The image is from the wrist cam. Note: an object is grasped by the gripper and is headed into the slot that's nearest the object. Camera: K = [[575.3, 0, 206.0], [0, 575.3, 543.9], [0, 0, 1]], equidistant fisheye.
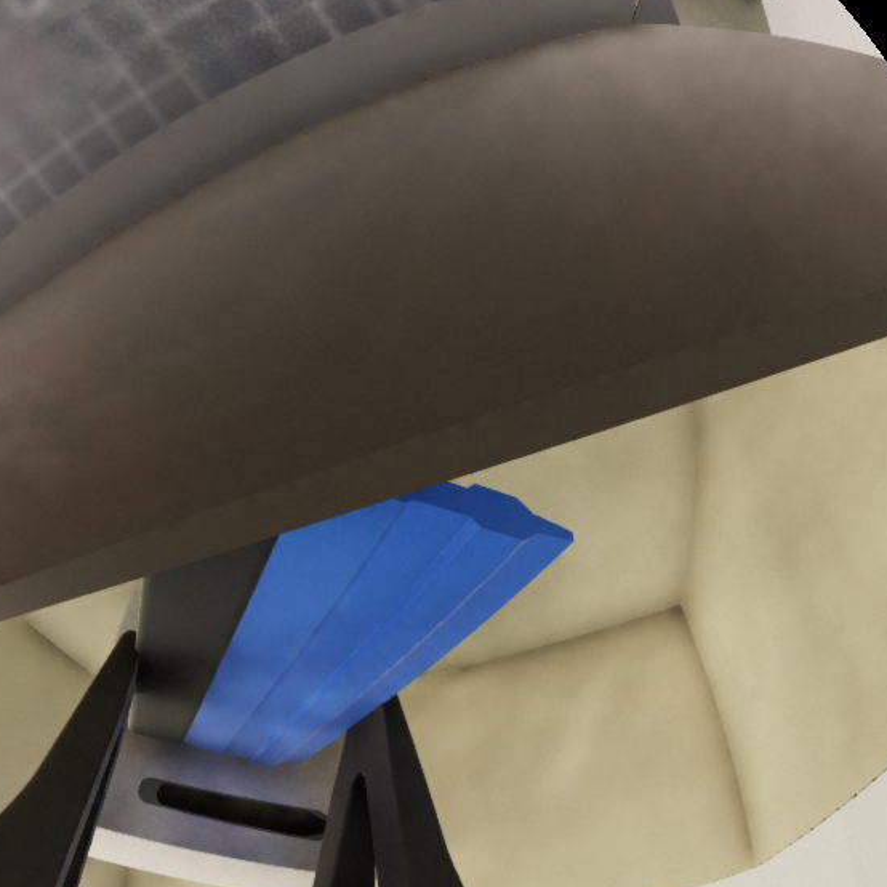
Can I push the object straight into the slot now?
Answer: Not yet. Swing the object's back end 5° right and 7° up in the image, pivoting on its leading end. Shift the object 8.3 mm right and 16.3 mm down in the image. Then slide it straight in.
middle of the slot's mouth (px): (248, 812)
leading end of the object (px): (215, 743)
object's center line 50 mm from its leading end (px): (266, 671)
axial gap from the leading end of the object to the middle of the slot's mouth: 2.2 mm
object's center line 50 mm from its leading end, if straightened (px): (289, 637)
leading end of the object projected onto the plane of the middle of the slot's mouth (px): (213, 746)
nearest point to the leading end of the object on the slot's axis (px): (251, 810)
